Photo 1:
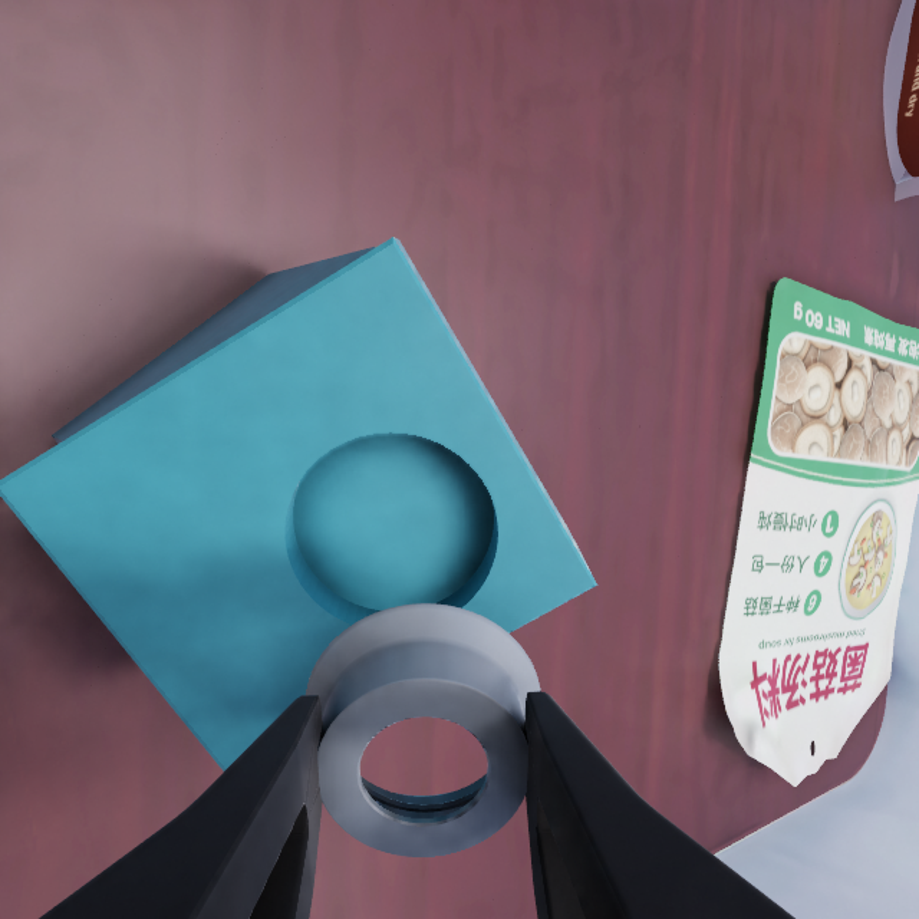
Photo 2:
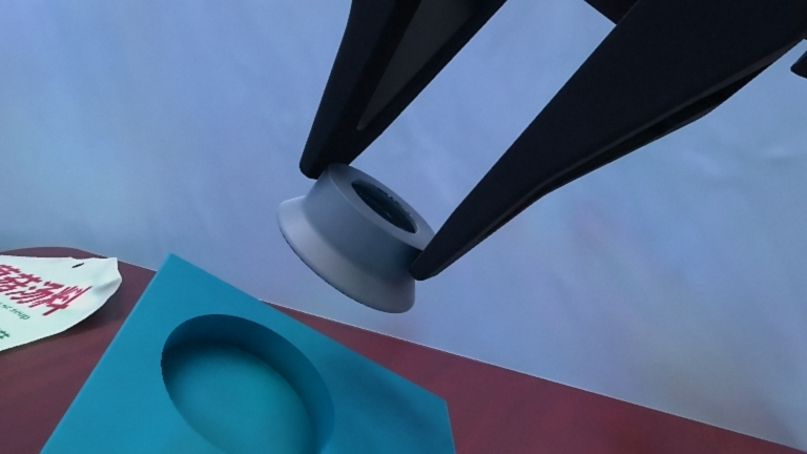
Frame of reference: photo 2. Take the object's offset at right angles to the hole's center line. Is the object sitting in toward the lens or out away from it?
out

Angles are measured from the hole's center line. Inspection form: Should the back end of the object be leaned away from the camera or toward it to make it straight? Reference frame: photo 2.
The back end should be leaned 2.4° toward the camera.
